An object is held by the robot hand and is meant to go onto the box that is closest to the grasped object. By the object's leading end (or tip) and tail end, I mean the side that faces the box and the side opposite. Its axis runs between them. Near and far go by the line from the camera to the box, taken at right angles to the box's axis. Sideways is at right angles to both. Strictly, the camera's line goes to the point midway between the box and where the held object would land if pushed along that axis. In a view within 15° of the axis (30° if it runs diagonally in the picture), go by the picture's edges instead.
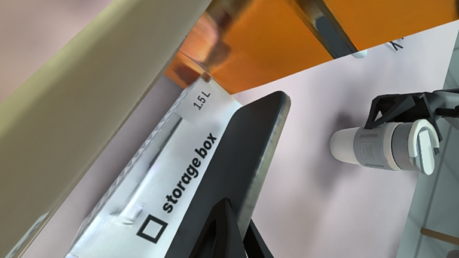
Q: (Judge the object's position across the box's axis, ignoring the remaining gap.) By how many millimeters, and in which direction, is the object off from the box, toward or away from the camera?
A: 8.3 mm away from the camera
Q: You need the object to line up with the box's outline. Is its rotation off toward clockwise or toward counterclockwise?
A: It's off toward counterclockwise.
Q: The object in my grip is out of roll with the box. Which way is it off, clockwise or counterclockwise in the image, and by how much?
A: Counterclockwise, by 5°.
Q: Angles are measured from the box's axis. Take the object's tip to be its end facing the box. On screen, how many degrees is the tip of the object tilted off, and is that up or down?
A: 7°, down
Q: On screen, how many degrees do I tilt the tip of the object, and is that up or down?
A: 7°, up
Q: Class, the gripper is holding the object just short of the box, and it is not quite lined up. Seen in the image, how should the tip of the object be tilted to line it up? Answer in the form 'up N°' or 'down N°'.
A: up 7°
